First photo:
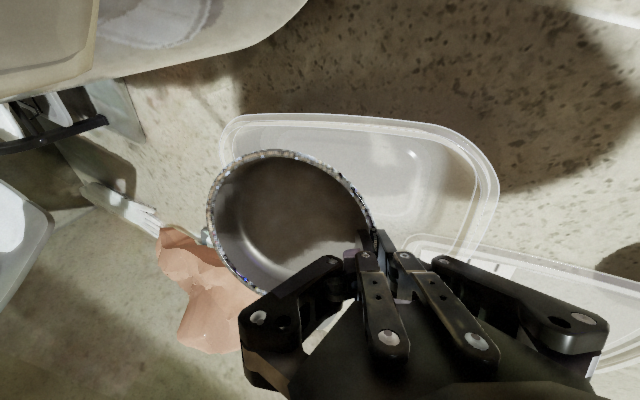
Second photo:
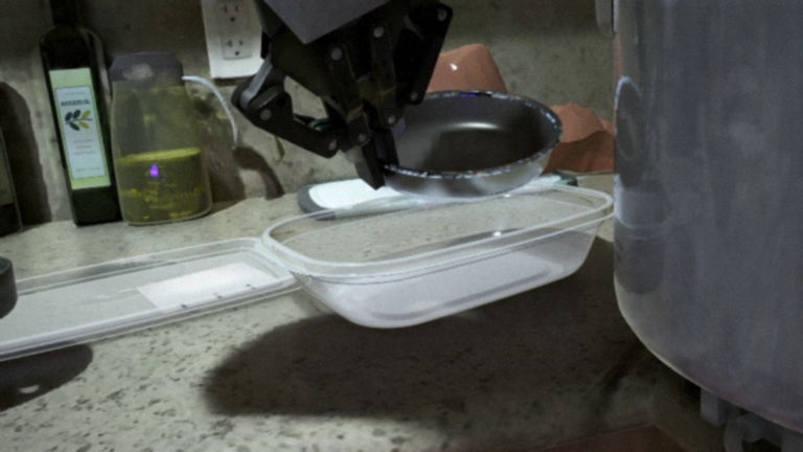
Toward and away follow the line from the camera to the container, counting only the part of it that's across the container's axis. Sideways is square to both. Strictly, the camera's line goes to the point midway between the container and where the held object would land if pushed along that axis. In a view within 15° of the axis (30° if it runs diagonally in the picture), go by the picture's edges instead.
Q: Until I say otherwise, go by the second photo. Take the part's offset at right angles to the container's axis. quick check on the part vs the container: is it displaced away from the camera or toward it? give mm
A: away from the camera, 7.1 mm
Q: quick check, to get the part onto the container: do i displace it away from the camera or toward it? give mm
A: toward the camera, 7.1 mm
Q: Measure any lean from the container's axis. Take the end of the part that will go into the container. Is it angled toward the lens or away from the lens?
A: Away from the lens
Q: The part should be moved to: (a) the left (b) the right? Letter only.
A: a
